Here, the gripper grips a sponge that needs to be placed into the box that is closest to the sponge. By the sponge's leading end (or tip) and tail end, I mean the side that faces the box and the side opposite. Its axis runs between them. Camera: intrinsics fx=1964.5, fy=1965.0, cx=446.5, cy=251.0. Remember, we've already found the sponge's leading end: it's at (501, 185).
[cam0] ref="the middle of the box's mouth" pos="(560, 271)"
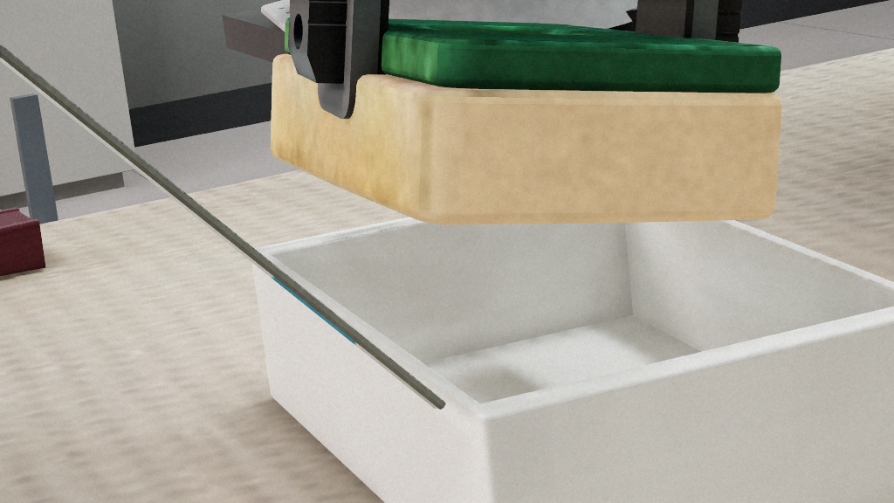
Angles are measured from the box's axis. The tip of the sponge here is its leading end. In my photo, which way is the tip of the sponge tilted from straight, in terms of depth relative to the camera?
Toward the camera

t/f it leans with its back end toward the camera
false

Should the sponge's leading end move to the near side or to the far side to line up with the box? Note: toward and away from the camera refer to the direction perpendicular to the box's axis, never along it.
Far side

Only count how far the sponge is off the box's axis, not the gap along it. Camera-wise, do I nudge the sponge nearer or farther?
farther

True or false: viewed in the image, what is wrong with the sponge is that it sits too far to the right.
False

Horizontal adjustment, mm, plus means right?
9.8 mm

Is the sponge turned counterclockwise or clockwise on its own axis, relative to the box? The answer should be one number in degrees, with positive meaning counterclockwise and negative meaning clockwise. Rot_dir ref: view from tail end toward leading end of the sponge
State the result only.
-1
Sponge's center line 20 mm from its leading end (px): (506, 82)
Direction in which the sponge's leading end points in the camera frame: [-0.04, 0.99, 0.14]
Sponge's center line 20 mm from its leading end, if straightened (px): (491, 83)
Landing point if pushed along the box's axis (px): (511, 282)
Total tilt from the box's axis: 11 degrees
